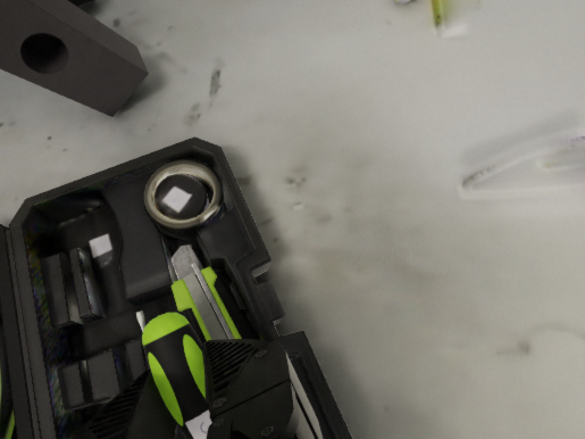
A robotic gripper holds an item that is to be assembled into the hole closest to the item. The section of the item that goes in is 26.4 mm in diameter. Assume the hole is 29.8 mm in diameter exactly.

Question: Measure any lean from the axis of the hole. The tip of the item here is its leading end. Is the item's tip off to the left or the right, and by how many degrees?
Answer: The left, 5.5°

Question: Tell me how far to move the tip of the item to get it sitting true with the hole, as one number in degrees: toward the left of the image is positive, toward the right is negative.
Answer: -5.5°

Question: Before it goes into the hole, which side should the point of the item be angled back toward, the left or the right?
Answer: It should be angled back toward the right.

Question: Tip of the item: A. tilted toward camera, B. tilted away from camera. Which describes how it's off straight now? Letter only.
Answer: A

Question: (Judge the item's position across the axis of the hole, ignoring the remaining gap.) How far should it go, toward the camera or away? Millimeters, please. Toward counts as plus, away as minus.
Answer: -2.5 mm

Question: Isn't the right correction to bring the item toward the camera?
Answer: No

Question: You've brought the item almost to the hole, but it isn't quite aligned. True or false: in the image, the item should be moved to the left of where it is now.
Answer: True

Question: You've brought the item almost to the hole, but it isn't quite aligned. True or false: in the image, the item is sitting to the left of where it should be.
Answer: False

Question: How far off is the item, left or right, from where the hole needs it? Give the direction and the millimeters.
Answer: 15.8 mm right
